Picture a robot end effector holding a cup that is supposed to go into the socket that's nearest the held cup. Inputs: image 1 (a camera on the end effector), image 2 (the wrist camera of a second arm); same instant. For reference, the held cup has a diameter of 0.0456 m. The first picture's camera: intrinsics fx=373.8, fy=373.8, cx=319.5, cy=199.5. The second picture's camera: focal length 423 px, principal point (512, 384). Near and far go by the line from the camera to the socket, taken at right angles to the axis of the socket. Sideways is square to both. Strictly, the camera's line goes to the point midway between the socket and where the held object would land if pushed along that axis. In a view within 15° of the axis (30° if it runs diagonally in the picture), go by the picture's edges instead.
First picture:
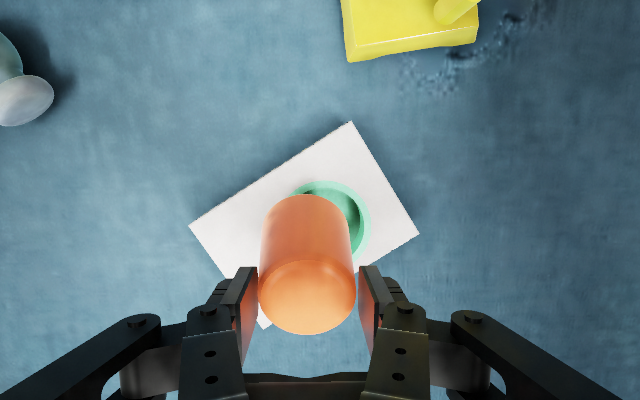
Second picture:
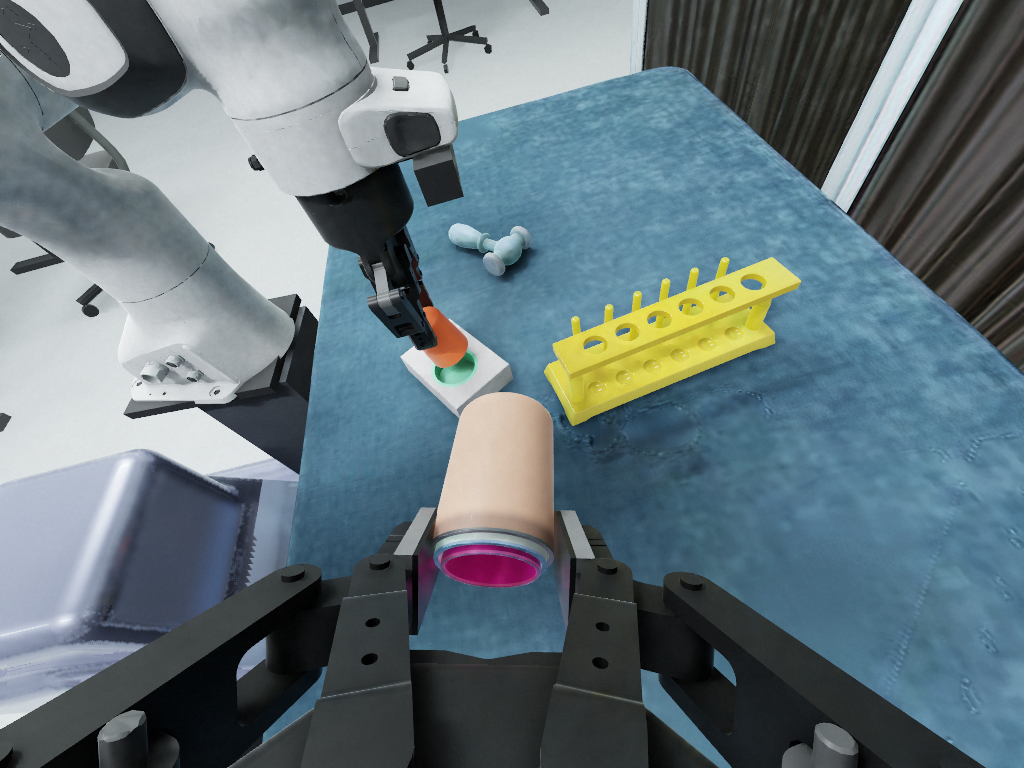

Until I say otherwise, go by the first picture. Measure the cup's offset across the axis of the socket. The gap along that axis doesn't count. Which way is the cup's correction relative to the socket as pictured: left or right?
Right

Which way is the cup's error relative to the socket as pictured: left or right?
Left

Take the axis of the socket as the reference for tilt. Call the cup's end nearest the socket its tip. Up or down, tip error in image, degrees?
Up 15°

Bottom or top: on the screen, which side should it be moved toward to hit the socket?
bottom
